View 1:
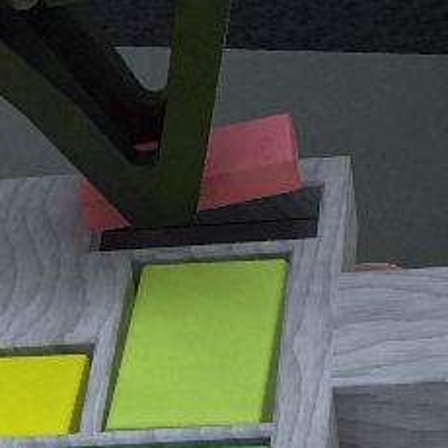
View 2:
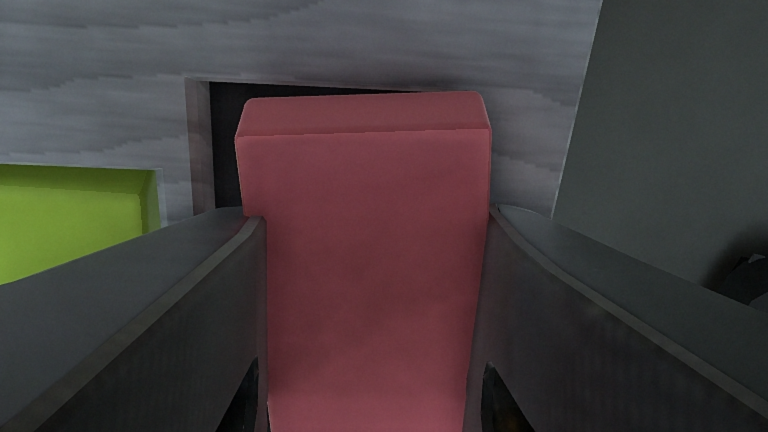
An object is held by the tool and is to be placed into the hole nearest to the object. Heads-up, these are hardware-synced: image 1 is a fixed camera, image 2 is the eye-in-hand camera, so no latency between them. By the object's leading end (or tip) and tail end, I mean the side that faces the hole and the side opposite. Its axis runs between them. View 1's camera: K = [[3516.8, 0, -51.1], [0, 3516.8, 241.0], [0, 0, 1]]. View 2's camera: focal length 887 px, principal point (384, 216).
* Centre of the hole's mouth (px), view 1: (204, 216)
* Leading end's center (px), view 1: (193, 189)
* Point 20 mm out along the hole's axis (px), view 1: (193, 128)
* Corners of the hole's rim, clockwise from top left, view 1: (95, 196), (323, 181), (318, 237), (84, 251)
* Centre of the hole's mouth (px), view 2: (318, 299)
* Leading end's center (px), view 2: (372, 308)
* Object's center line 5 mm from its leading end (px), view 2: (372, 342)
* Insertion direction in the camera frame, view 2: [-0.03, -0.60, 0.80]
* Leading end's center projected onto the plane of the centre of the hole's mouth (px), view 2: (371, 283)
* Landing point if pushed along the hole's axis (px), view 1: (195, 204)
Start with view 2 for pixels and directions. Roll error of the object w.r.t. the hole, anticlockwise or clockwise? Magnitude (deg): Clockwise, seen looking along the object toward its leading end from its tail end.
6° anticlockwise
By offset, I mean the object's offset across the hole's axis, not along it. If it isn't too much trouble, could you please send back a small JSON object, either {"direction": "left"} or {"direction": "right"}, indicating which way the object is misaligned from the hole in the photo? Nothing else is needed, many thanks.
{"direction": "right"}
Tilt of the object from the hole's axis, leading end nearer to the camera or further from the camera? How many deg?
6° further
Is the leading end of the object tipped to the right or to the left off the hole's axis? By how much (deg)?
1° right
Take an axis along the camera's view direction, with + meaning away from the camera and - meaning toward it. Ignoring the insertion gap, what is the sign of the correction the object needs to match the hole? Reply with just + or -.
+
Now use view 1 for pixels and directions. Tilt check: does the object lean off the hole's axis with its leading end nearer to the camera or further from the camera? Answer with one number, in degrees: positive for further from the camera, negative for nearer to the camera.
1
